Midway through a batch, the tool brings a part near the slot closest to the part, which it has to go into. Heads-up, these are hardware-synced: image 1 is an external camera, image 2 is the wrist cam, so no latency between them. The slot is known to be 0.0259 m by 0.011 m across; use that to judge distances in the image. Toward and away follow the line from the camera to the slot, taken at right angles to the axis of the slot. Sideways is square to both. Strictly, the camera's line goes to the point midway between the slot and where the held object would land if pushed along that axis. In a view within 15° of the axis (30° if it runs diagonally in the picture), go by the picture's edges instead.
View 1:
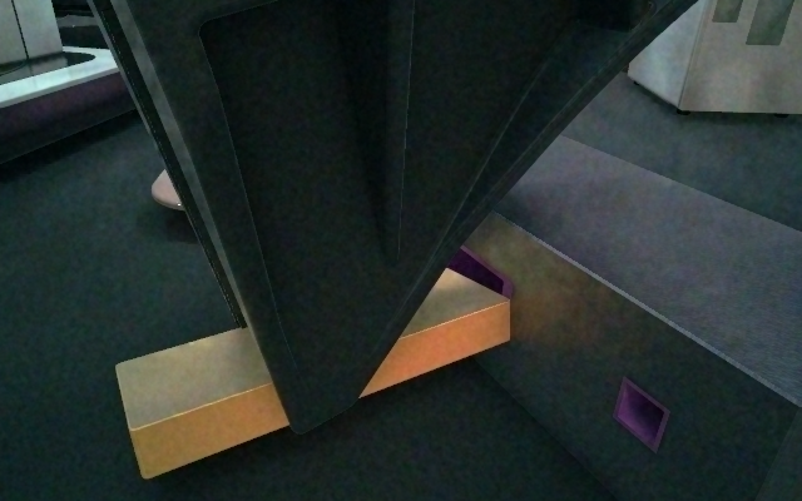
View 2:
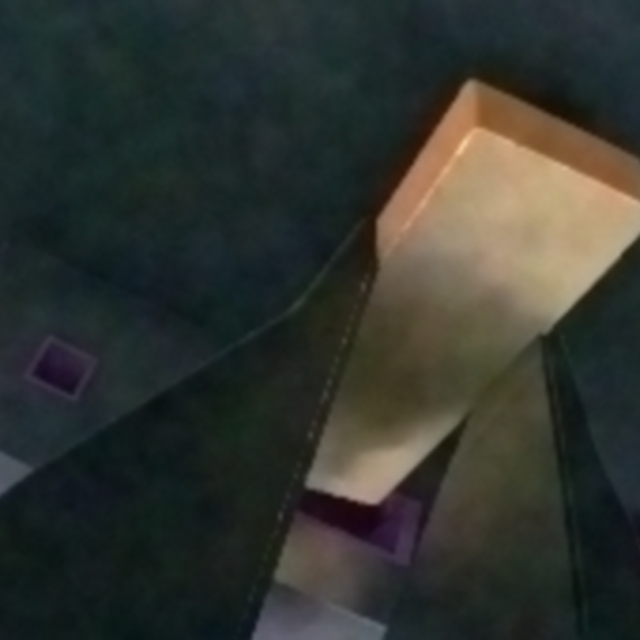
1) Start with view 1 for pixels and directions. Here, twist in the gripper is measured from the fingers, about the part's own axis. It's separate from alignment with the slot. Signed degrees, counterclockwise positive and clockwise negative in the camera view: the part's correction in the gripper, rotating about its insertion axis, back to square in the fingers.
-11°

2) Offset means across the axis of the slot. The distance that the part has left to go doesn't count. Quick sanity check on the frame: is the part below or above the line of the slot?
Below

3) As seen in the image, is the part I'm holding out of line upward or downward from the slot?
downward

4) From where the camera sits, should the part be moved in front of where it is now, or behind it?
behind

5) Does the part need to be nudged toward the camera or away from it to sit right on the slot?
Away from it

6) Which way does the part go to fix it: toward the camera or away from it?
Away from the camera, 2.2 mm.

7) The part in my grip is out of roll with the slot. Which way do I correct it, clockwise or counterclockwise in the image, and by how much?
Clockwise, by 11°.

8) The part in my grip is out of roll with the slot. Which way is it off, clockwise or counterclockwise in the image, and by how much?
Counterclockwise, by 11°.

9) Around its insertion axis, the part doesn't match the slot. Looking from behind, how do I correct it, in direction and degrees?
Clockwise by 11°
